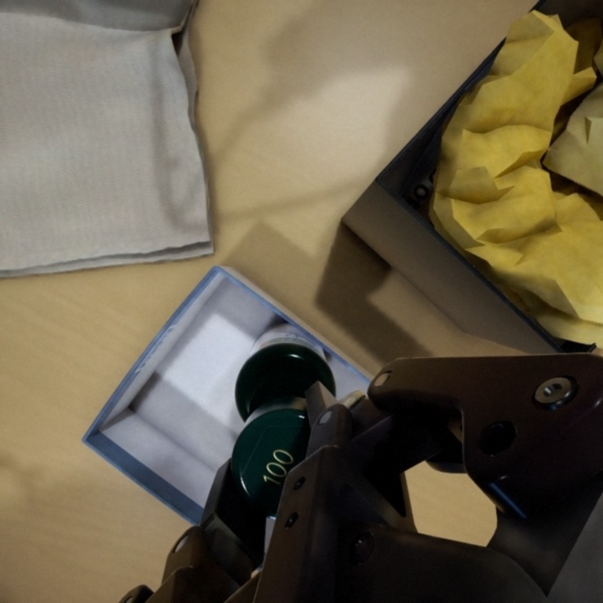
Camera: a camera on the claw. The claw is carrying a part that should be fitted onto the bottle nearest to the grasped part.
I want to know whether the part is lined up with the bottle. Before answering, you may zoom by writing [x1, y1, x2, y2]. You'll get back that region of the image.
[180, 320, 370, 510]
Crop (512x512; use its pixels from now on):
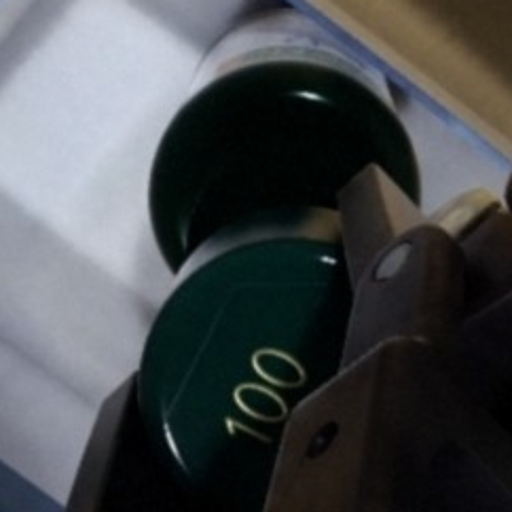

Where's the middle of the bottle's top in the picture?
(283, 247)

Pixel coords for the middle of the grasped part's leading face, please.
(297, 339)

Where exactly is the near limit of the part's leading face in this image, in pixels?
(300, 204)

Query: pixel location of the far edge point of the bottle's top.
(281, 343)

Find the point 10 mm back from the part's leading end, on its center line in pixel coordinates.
(294, 370)

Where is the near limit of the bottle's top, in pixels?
(285, 151)

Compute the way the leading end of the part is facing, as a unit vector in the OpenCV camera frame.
[0.02, -0.04, 1.00]

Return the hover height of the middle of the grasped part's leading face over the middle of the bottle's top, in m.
0.0163

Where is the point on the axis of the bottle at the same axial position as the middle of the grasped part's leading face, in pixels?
(281, 288)

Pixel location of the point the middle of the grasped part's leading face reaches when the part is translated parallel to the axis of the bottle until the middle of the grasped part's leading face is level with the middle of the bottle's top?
(297, 294)

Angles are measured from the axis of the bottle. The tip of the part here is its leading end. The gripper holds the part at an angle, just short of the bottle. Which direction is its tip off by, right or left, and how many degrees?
Right, 3 degrees

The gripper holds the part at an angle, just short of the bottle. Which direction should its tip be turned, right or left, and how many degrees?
Left, 3 degrees

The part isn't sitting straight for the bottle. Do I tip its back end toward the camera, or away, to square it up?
Away

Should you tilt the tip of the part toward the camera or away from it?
toward

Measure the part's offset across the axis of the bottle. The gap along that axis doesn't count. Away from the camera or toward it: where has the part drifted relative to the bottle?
Away from it

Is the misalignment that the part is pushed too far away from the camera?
Yes
